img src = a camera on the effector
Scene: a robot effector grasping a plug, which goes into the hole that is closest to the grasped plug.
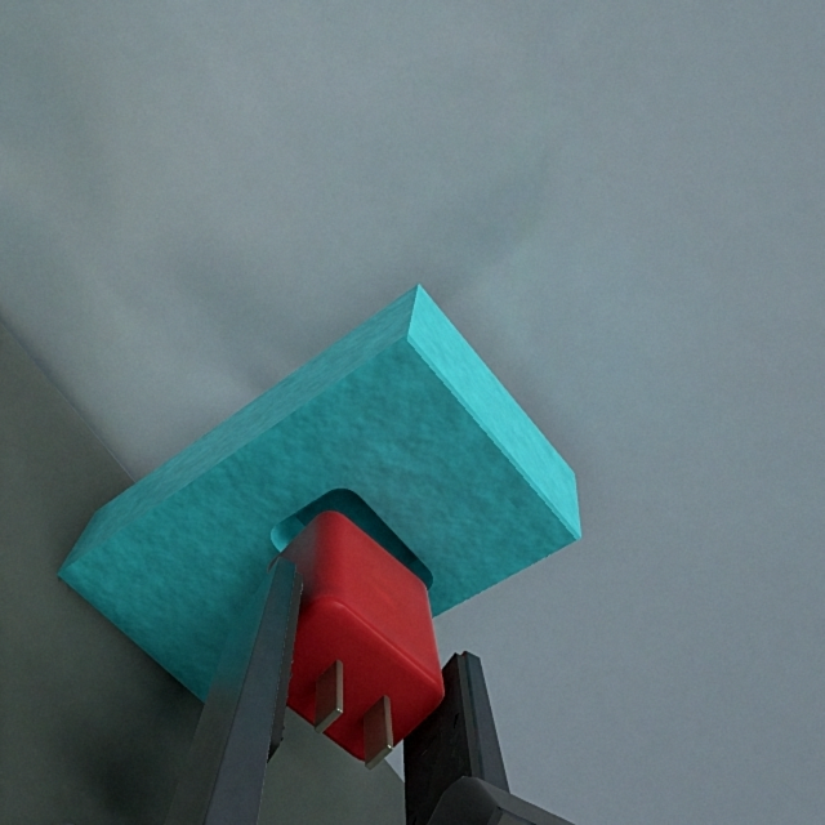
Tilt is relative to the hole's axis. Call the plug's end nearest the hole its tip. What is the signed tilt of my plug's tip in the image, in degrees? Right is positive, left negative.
-6.0°

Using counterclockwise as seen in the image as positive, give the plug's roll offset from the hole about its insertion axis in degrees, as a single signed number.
7.9

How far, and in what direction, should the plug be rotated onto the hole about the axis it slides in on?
7.9 degrees clockwise

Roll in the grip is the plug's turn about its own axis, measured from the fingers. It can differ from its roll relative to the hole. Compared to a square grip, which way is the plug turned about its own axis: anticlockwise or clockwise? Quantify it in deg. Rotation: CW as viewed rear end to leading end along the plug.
clockwise, 12.2°

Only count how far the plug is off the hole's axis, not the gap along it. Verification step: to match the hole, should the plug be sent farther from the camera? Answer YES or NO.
NO

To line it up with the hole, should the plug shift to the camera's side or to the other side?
the camera's side

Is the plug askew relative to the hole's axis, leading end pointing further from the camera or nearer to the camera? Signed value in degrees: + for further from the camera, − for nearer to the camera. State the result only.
14.2

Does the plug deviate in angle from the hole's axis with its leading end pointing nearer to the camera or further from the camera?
further

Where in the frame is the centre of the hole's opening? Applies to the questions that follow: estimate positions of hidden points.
[352, 558]

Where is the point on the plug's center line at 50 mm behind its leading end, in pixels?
[349, 695]

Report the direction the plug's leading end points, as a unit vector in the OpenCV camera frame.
[-0.07, -0.30, 0.95]

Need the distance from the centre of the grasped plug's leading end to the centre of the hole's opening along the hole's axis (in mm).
6.4 mm

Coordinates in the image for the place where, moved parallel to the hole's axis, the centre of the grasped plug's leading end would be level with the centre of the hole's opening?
[351, 564]

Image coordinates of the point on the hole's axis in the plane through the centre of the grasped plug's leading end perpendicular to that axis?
[348, 574]
